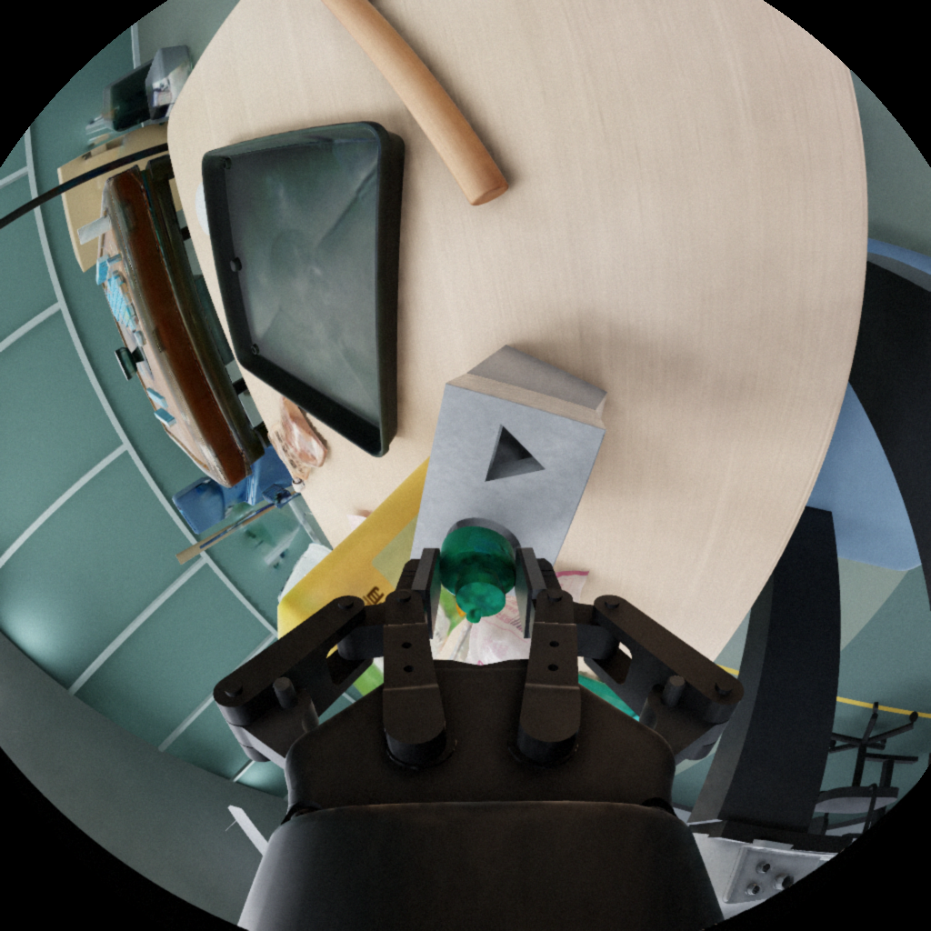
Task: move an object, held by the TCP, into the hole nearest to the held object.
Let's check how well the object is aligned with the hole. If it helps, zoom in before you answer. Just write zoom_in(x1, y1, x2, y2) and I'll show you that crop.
zoom_in(390, 460, 560, 630)
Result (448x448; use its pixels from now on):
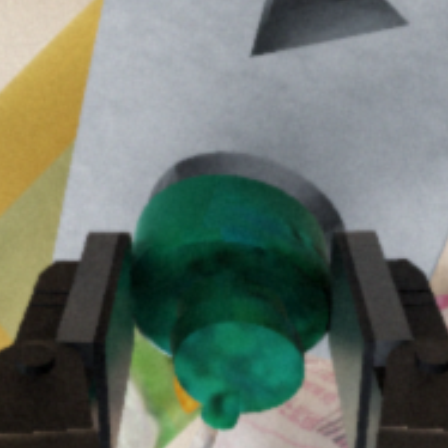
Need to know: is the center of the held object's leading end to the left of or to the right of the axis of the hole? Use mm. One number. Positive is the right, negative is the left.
-2
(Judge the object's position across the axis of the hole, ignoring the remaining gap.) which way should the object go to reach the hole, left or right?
right
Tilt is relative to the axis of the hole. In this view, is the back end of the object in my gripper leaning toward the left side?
No
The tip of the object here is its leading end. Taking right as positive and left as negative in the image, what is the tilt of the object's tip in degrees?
-12°
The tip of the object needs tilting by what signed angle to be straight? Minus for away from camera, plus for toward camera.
+5°
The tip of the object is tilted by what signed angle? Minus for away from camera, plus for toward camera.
-5°
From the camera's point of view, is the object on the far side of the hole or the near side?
The near side
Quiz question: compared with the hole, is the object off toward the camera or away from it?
Toward it
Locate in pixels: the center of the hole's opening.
x=246, y=230
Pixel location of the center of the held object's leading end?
x=230, y=247
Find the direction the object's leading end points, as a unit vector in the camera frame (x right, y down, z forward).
[-0.01, -0.31, 0.95]
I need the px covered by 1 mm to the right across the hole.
5.1
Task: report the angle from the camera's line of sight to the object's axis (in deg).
31°
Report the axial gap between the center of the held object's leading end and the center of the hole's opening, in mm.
14 mm
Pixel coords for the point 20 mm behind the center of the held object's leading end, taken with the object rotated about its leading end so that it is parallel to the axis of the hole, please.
x=207, y=311
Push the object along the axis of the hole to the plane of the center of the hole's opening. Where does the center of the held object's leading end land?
x=244, y=208
